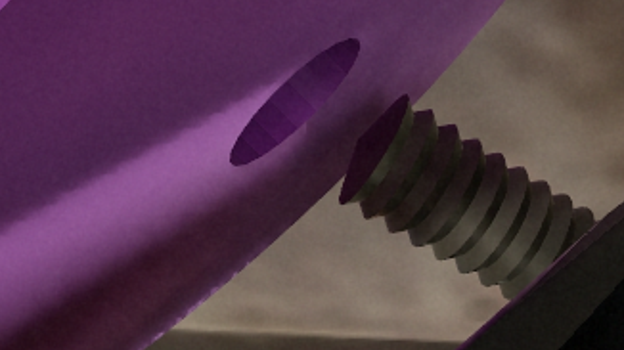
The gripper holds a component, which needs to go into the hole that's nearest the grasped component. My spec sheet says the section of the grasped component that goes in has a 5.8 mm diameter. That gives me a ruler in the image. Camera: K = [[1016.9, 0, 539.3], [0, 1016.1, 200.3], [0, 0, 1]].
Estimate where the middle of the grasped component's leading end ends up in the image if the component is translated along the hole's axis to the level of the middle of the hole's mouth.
[334, 117]

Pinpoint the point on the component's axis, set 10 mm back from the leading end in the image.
[537, 247]

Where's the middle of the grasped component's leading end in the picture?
[357, 139]

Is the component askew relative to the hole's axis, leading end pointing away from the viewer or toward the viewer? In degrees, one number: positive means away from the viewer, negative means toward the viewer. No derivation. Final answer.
-19

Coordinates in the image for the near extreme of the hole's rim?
[279, 87]

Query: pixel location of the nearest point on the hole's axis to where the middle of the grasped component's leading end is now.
[324, 129]

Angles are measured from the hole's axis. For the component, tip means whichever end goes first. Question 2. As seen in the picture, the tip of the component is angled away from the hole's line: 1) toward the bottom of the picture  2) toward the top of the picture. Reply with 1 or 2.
1

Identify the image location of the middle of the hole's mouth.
[296, 102]

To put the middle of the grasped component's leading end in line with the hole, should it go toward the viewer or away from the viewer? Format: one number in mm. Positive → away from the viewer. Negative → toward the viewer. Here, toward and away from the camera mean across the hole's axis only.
-6.7

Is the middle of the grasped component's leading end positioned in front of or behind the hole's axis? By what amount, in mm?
6.7 mm behind

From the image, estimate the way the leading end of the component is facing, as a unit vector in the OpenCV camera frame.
[-0.80, -0.49, -0.34]

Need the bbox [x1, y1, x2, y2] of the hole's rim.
[229, 38, 359, 165]

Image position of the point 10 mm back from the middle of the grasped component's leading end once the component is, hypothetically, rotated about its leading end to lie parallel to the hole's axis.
[518, 296]
